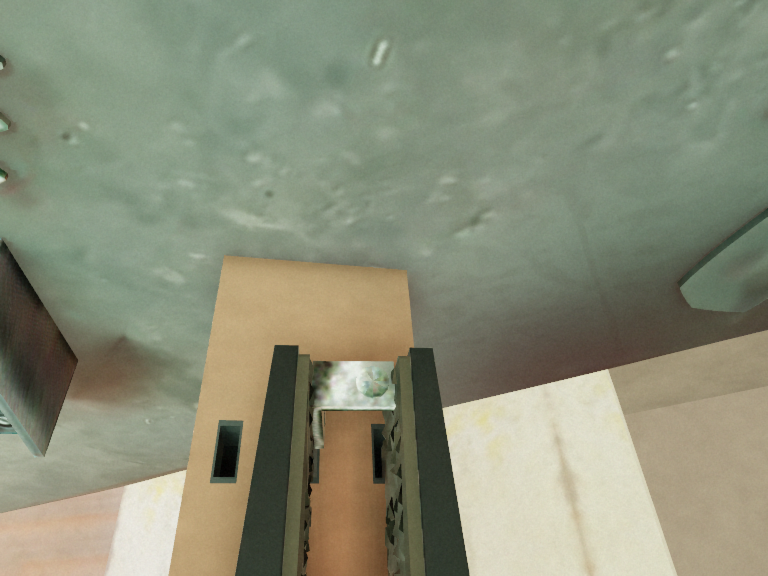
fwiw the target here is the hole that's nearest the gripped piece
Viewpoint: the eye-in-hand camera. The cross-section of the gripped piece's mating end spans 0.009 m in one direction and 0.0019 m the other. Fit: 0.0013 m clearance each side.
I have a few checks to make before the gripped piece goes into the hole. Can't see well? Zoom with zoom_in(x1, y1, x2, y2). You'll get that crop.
zoom_in(230, 350, 400, 520)
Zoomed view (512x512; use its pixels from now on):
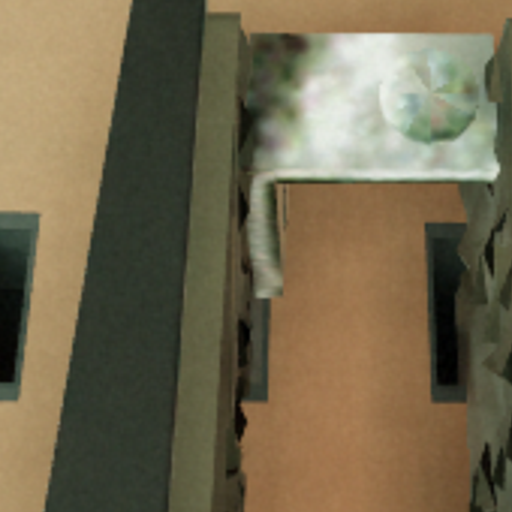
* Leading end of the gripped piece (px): (273, 241)
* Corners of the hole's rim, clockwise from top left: (207, 233), (265, 234), (261, 383), (200, 383)
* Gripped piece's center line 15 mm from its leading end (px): (265, 150)
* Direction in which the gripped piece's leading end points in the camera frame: [-0.07, 0.60, 0.80]
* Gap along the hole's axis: 14 mm
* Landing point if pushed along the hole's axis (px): (255, 308)
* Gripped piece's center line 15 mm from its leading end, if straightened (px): (295, 153)
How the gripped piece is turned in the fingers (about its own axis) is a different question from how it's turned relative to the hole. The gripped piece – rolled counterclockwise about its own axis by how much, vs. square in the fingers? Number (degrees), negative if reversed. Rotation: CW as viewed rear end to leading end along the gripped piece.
0
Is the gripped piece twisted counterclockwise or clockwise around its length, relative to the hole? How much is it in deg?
1° clockwise
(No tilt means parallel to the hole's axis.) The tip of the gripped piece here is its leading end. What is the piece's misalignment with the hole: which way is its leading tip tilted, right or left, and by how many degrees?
Right, 7 degrees
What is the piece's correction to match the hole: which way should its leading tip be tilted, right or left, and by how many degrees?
Left, 7 degrees
